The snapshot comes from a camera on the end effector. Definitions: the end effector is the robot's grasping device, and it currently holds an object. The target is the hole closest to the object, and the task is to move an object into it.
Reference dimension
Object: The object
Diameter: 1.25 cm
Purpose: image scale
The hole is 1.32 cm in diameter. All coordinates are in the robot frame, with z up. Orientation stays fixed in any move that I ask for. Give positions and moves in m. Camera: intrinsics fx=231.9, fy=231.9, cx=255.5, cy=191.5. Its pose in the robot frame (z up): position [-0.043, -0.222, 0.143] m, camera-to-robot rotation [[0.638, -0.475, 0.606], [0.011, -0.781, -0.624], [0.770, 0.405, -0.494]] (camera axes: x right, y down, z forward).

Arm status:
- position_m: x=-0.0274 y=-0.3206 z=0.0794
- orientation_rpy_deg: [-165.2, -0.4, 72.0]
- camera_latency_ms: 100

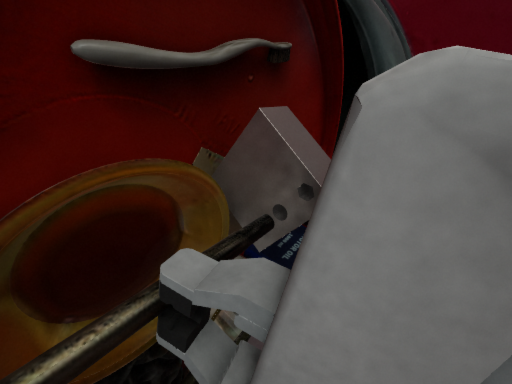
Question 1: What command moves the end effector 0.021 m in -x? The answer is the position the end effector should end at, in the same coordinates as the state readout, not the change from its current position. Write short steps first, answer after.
Now at x=-0.0274 y=-0.3206 z=0.0794
Move by x=-0.0210 y=0.0000 z=0.0000
x: -0.0274 - 0.0210 = -0.0484
y: -0.3206 + 0.0000 = -0.3206
z: 0.0794 + 0.0000 = 0.0794
=> x=-0.0484 y=-0.3206 z=0.0794

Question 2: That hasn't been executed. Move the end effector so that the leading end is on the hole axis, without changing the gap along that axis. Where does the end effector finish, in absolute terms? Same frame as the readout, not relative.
x=-0.0280 y=-0.3233 z=0.0765
